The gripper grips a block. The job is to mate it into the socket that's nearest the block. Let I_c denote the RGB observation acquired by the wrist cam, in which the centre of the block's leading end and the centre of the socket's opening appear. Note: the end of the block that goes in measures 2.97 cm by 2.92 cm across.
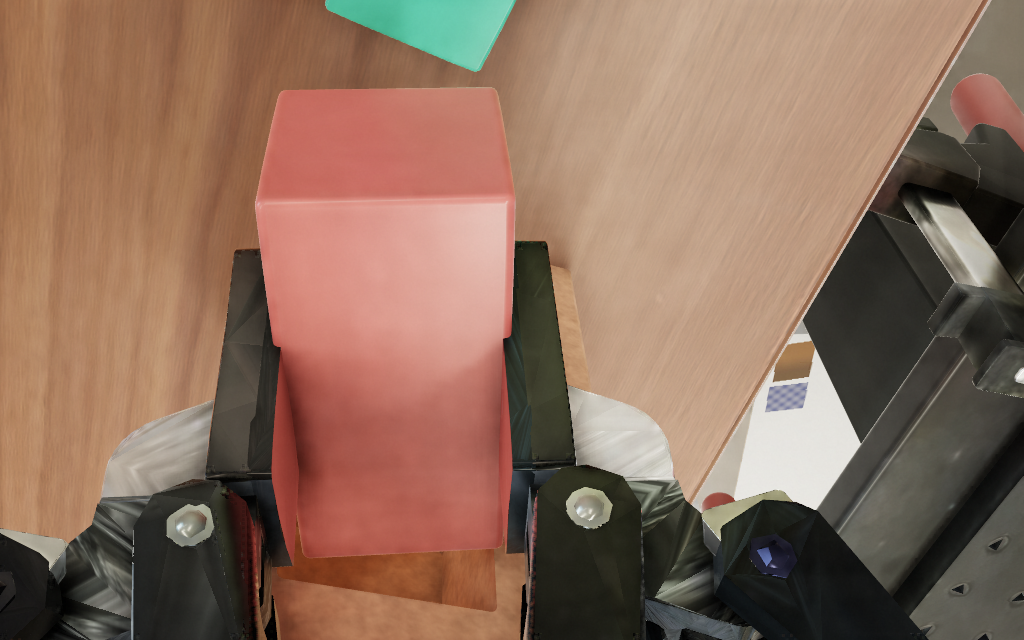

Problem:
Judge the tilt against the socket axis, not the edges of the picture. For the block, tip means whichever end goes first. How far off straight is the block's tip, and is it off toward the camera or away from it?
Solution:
3.9°, away from the camera

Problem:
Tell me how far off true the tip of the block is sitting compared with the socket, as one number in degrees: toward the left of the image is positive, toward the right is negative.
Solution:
-17.4°
